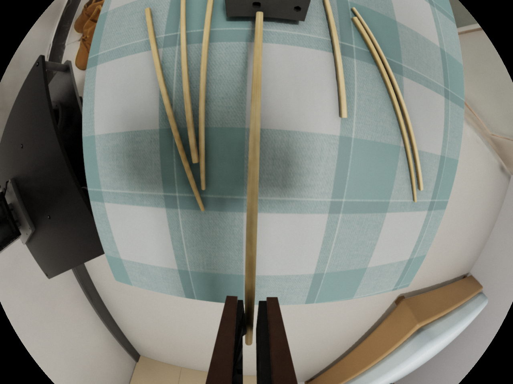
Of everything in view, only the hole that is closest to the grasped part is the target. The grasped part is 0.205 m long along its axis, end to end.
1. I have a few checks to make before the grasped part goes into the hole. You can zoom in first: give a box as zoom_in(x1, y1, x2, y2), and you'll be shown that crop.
zoom_in(200, 0, 300, 100)
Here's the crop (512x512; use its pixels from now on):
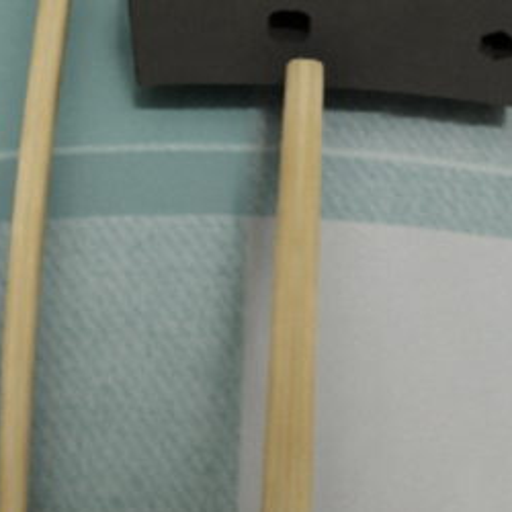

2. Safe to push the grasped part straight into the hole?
Not yet. Swing the grasped part's tail end 3° further from the camera, pivoting on its leading end. Shift the grasped part 2.5 mm to the left and 5.2 mm nearer to the camera. Then push it straight in.

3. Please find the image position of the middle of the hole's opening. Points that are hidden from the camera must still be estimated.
(289, 26)

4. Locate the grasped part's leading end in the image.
(304, 71)

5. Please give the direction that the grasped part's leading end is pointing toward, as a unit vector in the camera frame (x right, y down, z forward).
[0.03, -0.99, 0.11]

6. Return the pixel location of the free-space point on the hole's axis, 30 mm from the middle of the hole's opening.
(282, 134)

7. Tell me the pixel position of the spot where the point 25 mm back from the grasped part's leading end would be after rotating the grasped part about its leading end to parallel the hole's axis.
(300, 166)

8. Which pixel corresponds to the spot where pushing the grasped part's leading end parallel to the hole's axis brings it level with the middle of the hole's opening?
(305, 53)
